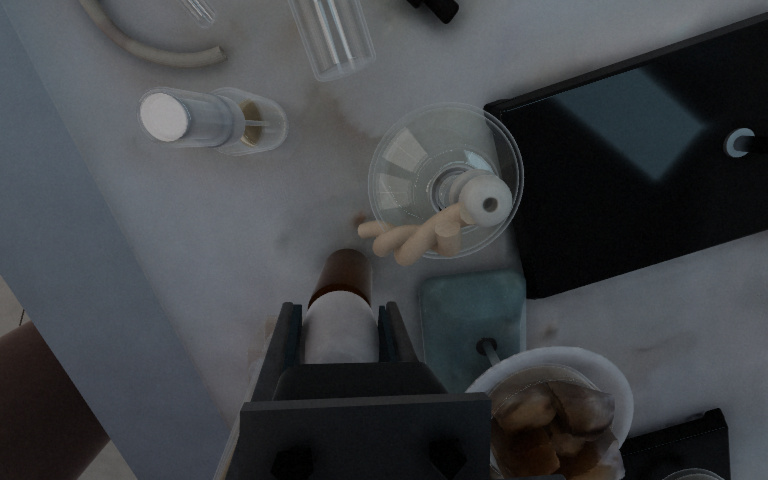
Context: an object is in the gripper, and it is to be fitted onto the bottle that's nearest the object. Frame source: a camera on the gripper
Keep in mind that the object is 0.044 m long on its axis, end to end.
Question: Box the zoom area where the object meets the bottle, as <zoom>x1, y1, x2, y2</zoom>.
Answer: <zoom>240, 190, 430, 380</zoom>
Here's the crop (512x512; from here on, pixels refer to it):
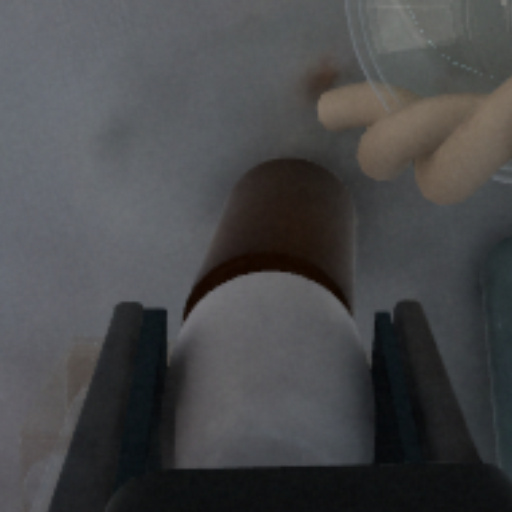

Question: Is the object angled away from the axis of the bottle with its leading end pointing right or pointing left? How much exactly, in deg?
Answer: Left, 3.1°

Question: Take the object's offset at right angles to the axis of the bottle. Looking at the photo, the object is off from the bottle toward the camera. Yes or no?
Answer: Yes

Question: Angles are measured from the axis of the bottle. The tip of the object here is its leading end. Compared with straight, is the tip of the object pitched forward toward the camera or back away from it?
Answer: The tip is pitched back away from the camera.

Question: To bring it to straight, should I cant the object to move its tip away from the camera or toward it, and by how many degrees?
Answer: Tip toward the camera, 10.0°

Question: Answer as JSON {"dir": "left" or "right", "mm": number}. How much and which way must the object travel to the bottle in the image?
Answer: {"dir": "left", "mm": 0.8}

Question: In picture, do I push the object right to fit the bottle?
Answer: No

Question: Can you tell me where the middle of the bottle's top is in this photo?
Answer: (268, 338)

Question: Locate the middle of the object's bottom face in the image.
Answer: (269, 361)

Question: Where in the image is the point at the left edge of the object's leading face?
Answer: (174, 350)

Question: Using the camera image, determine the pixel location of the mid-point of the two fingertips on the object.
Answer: (269, 366)

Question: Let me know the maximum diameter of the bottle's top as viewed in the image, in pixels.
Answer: 164 px

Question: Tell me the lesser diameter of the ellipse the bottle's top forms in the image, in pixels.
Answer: 147 px

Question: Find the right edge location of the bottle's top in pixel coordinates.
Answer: (349, 350)

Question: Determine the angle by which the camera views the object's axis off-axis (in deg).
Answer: 20.7°

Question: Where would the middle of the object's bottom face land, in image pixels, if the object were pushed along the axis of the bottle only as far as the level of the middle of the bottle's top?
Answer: (279, 297)

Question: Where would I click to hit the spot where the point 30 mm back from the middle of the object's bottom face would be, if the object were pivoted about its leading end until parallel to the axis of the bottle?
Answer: (250, 482)
